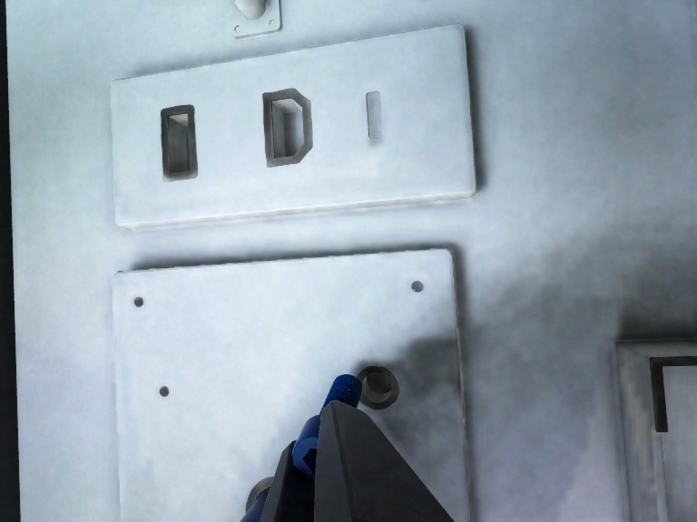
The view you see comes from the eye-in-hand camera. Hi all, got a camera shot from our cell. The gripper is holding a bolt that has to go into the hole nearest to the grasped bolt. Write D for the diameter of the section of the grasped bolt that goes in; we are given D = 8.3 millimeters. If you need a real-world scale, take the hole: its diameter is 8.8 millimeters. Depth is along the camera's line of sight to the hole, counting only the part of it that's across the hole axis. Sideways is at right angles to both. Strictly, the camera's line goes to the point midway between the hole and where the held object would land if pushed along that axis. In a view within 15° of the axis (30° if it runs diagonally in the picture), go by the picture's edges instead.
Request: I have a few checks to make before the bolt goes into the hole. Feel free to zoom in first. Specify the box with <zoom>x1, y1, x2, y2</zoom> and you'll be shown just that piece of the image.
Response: <zoom>290, 330, 420, 460</zoom>
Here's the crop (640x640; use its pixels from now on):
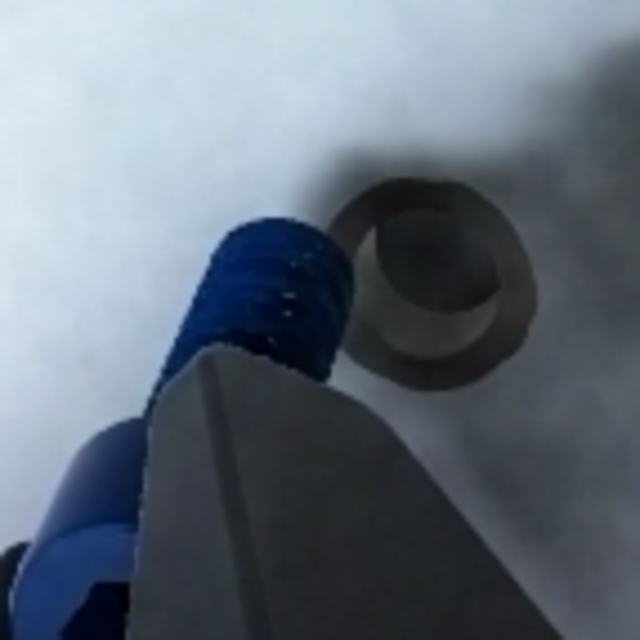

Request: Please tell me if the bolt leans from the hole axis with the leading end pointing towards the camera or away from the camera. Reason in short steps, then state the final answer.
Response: Leading end at (283,276)
10 mm back along its center line: (243,385)
If it were straight, that would be at (247,326)
The difference has a component of 55.8 px away from the camera
At about 18.76 px/mm, that's 55.8 / 18.76 = 3.0 mm
Its rear end leans asin(3.0 / 10) = 17° that way, so its leading end points towards the camera
=> towards
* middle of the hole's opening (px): (425,284)
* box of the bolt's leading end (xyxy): [212, 212, 356, 339]
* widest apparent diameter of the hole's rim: 152 px
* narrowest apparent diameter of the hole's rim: 144 px
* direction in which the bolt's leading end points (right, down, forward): [0.21, -0.30, 0.93]
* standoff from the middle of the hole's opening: 7.4 mm
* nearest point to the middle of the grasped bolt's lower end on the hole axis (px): (409,318)
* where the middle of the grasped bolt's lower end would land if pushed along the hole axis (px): (306,244)
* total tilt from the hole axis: 19°
